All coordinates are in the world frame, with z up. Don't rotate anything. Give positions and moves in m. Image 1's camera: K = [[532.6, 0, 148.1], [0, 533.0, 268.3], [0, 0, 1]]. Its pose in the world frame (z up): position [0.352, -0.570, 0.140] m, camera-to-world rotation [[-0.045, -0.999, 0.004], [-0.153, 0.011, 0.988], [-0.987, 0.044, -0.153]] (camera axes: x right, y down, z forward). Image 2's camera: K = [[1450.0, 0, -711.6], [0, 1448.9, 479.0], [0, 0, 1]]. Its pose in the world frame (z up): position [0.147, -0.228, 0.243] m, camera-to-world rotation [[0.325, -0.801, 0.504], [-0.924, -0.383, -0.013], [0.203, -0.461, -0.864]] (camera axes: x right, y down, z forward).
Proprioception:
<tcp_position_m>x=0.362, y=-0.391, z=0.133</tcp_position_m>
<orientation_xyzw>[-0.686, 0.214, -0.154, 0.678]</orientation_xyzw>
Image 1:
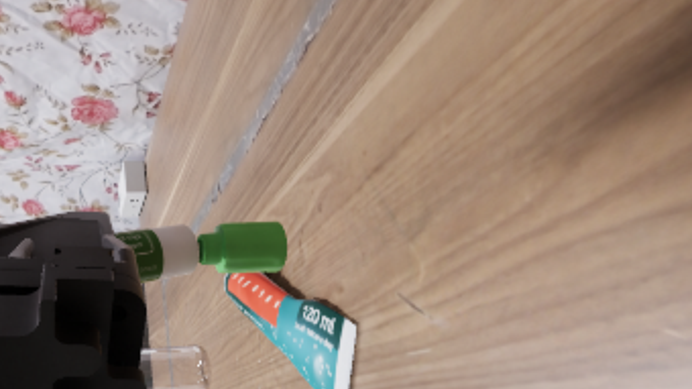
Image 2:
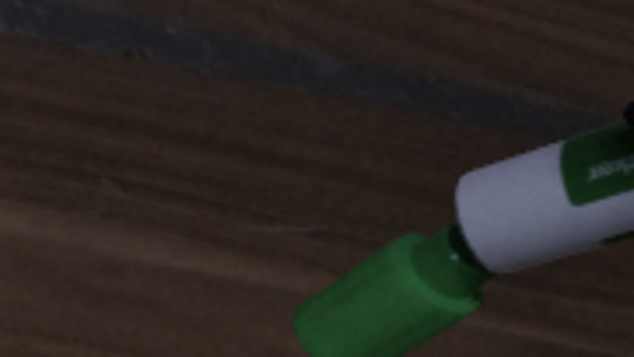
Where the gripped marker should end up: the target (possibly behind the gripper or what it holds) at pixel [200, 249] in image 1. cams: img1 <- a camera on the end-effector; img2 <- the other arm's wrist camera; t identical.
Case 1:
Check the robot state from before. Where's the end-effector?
x=0.362, y=-0.391, z=0.133
